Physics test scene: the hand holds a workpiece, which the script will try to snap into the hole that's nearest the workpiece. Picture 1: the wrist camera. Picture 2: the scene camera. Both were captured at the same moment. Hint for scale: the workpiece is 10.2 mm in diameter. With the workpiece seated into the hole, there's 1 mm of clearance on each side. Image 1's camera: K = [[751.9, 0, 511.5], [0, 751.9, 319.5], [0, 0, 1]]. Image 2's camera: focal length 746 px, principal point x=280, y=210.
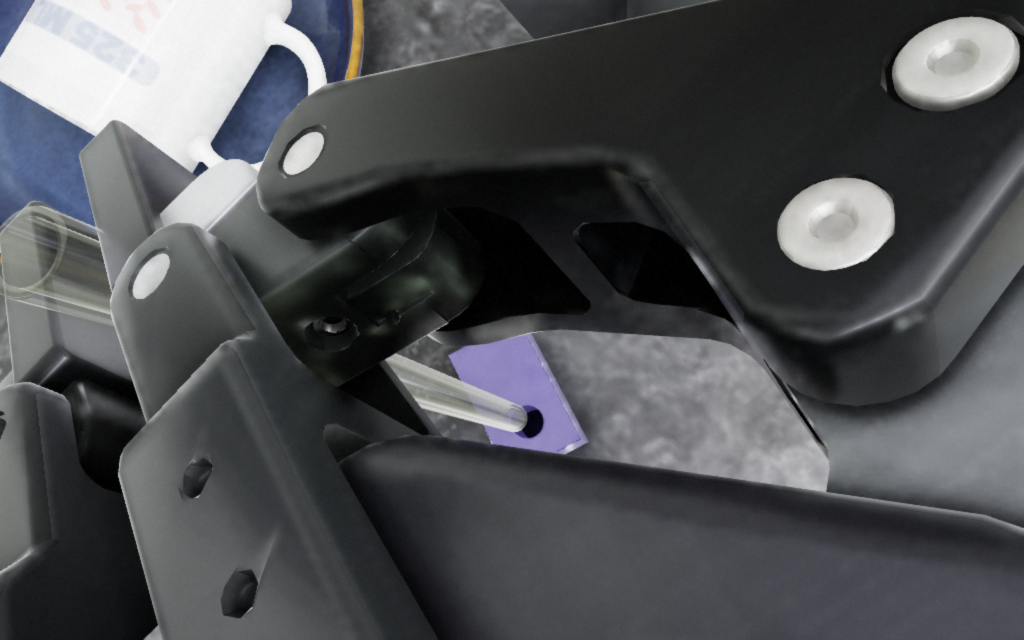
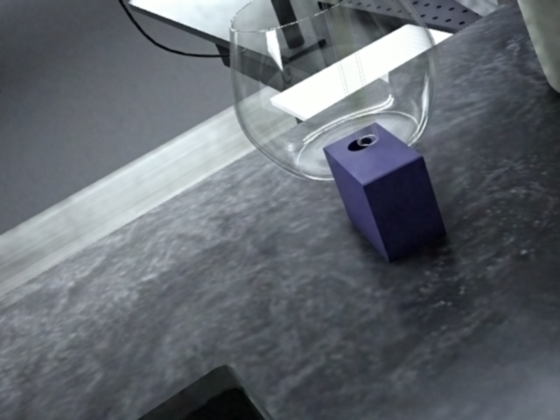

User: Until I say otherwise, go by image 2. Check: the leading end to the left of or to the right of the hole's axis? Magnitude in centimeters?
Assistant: 0.4 cm right
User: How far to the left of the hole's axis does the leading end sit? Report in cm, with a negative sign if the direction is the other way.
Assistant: -0.4
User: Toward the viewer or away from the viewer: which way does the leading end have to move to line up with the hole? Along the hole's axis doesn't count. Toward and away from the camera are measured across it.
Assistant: away
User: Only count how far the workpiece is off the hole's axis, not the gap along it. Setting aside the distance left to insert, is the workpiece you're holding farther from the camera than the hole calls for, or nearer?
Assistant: Nearer
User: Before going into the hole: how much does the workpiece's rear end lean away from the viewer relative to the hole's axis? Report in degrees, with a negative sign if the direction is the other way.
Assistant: -3
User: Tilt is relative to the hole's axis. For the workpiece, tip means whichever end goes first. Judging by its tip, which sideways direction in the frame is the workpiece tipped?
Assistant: Left
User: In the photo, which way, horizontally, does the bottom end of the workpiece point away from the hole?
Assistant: Left
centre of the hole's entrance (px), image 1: x=527, y=421
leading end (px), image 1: x=514, y=418
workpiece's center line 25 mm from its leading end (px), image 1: x=496, y=412
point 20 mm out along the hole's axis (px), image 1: x=518, y=418
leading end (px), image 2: x=368, y=140
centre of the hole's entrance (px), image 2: x=359, y=144
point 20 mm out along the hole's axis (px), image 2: x=346, y=107
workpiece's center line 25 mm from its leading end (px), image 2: x=356, y=94
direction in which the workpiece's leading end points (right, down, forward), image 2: [0.27, 0.81, 0.53]
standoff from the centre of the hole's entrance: 0.1 cm
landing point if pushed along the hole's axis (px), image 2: x=369, y=143
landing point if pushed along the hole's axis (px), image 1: x=514, y=418
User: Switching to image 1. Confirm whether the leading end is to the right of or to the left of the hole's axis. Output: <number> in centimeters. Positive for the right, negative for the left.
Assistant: -0.5
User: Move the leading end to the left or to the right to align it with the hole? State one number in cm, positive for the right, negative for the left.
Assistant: 0.5
